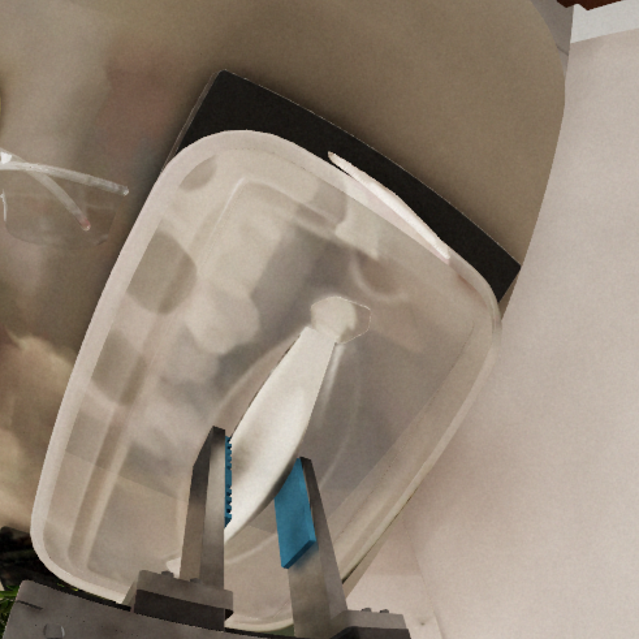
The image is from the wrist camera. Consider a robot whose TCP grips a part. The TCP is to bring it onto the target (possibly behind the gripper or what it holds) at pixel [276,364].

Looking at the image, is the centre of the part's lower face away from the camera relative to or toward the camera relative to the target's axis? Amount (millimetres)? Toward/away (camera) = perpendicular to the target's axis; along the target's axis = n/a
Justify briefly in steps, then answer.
Leading end at (258, 448), target at (276, 364)
Gap along the axis ≈ 61.2 mm
Pushed straight on, it lands at (257, 386)
Its miss has a component of 20.3 px away from the camera
Scale that way ≈ 1.48 px/mm
Offset = 20.3 / 1.48 = 13.7 mm
=> Away, 13.7 mm
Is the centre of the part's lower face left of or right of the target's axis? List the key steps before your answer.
Leading end at (258, 448), target at (276, 364)
Gap along the axis ≈ 61.2 mm
Pushed straight on, it lands at (257, 386)
Its miss has a component of 20.1 px left
Scale that way ≈ 1.67 px/mm
Offset = 20.1 / 1.67 = 12.0 mm
=> Left
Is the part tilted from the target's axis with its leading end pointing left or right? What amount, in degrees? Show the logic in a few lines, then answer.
Leading end at (258, 448)
10 mm back along its center line: (262, 459)
If it were straight, that would be at (259, 461)
The difference has a component of 3.3 px right
At about 2.19 px/mm, that's 3.3 / 2.19 = 1.5 mm
Its tail end leans asin(1.5 / 10) = 9° that way, so its leading end points left
=> Left, 9 deg
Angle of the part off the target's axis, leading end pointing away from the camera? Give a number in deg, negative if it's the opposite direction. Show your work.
If it were straight, the part would be seen about 38° from end-on
It's seen about 31° from end-on
Its tail end leans 38 - 31 = 7° toward the camera, so its leading end points away from the camera
=> 7
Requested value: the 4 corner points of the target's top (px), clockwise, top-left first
(221, 67), (524, 267), (304, 545), (61, 451)
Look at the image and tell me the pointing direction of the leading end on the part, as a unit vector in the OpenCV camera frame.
[-0.13, -0.36, 0.93]
